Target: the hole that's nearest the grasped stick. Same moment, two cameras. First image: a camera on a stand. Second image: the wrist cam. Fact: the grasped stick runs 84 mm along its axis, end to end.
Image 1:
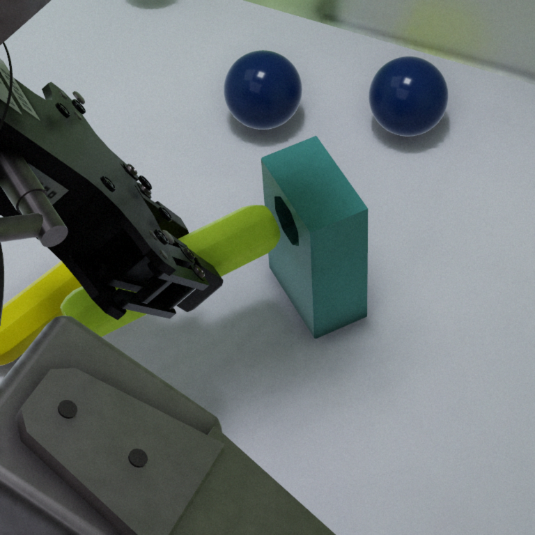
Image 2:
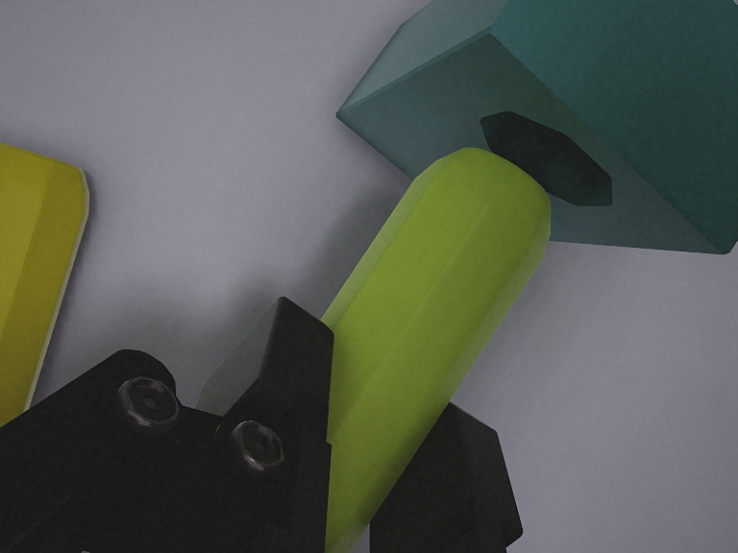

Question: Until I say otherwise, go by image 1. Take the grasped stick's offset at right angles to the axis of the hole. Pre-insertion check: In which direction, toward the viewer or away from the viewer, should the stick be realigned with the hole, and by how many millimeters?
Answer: Toward the viewer, 2.6 mm
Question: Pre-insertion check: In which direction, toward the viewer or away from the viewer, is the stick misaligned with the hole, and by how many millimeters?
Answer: Away from the viewer, 2.6 mm
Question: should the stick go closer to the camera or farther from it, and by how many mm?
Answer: closer to the camera, 2.6 mm
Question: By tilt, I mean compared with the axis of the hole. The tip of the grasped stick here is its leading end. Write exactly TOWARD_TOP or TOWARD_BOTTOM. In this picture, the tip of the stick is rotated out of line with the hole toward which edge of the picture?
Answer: TOWARD_TOP
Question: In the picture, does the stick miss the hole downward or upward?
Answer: It misses upward in the picture.
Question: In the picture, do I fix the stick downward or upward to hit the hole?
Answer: Fix it downward in the picture.
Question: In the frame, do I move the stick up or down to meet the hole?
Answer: down
